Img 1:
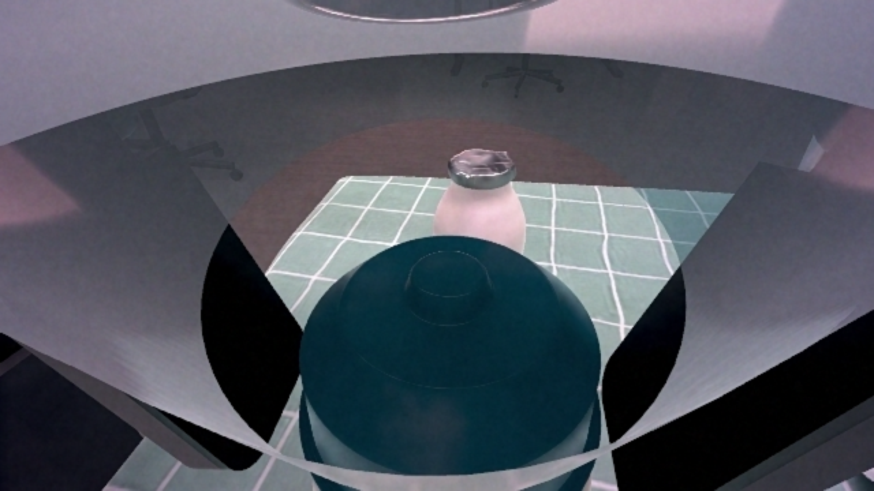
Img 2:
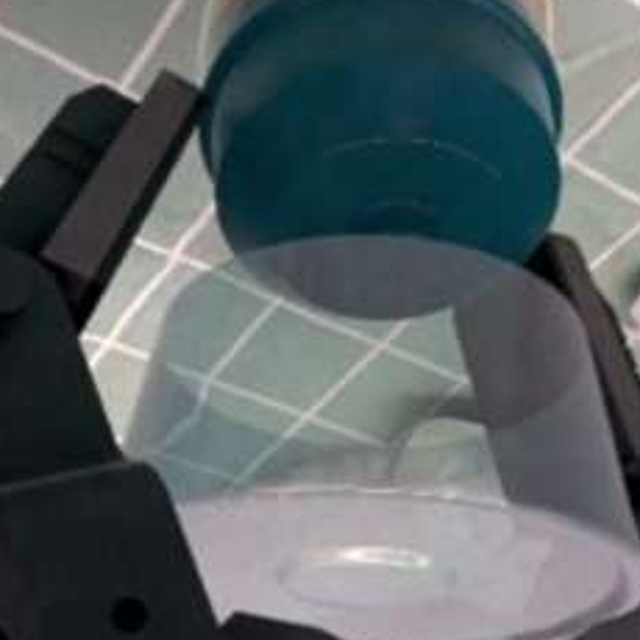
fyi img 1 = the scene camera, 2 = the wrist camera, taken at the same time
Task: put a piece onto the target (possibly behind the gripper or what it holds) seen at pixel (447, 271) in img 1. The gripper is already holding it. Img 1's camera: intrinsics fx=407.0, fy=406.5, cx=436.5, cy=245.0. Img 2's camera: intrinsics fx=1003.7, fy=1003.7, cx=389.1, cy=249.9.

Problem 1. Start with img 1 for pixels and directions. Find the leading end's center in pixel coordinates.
(439, 239)
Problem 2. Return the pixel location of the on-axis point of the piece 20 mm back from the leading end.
(431, 42)
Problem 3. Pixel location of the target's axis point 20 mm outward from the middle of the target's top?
(445, 122)
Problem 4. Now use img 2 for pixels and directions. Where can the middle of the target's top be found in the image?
(395, 262)
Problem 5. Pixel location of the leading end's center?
(373, 359)
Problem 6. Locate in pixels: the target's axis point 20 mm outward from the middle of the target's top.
(409, 400)
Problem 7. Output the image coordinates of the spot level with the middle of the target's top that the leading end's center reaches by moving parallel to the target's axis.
(368, 297)
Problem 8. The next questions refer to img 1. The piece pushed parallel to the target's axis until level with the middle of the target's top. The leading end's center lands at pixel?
(441, 305)
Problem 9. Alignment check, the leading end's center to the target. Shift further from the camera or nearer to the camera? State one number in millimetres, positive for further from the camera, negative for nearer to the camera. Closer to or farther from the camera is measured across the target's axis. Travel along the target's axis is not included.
6.4
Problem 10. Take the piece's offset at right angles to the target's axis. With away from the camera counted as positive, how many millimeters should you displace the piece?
6.4 mm
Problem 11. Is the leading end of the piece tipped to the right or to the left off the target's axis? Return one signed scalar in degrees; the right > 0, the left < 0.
0
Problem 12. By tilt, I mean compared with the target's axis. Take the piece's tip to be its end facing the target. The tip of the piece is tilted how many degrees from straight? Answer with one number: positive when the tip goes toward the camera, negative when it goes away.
-12°
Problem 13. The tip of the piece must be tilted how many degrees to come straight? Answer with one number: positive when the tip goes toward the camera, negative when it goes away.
+12°
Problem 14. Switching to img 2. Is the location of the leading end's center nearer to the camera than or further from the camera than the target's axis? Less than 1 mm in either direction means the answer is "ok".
further
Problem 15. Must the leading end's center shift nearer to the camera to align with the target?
yes
